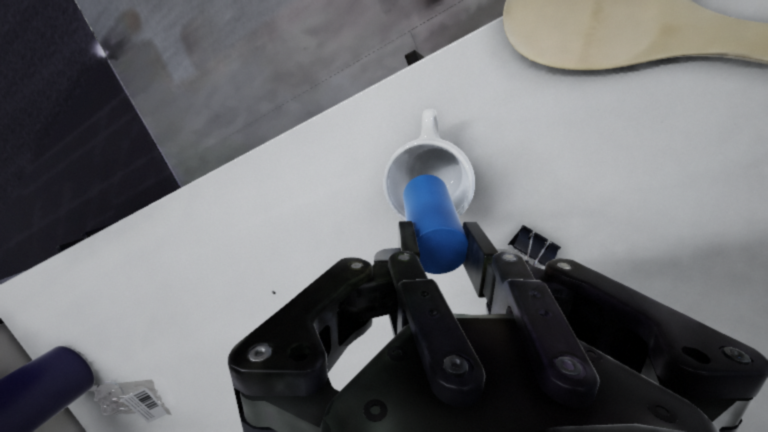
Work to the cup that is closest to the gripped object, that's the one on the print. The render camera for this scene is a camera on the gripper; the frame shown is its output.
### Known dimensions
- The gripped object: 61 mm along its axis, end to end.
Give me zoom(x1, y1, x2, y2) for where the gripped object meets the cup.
zoom(320, 80, 510, 270)
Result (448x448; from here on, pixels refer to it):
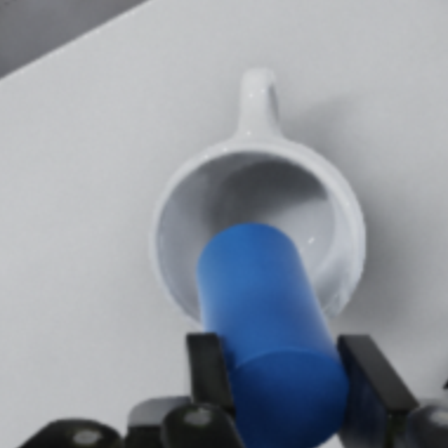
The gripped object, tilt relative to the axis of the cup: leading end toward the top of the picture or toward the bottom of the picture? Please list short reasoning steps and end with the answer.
Leading end at (248, 270)
50 mm back along its center line: (275, 375)
If it were straight, that would be at (209, 331)
The difference has a component of 42.8 px toward the bottom of the picture
At about 4.21 px/mm, that's 42.8 / 4.21 = 10.2 mm
Its rear end leans asin(10.2 / 50) = 12° that way, so its leading end points toward the top of the picture
So: up
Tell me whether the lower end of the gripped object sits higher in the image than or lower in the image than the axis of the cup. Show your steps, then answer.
Leading end at (248, 270), cup at (251, 251)
Gap along the axis ≈ 10.4 mm
Pushed straight in, it lands at (254, 260)
Its miss has a component of 9.0 px toward the bottom of the picture
Scale that way ≈ 3.36 px/mm
Offset = 9.0 / 3.36 = 2.7 mm
So: lower
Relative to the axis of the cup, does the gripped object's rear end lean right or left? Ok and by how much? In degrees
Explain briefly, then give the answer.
Leading end at (248, 270)
50 mm back along its center line: (275, 375)
If it were straight, that would be at (209, 331)
The difference has a component of 65.7 px right
At about 4.52 px/mm, that's 65.7 / 4.52 = 14.5 mm
Its rear end leans asin(14.5 / 50) = 17° that way, so its leading end points left
So: right, 17 deg
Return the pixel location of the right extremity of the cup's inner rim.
(351, 259)
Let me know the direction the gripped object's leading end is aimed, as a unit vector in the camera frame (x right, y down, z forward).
[-0.01, -0.52, 0.85]
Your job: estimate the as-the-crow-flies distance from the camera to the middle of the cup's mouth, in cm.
22.5 cm
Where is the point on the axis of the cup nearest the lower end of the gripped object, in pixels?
(244, 260)
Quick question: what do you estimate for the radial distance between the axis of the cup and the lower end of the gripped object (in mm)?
2.9 mm
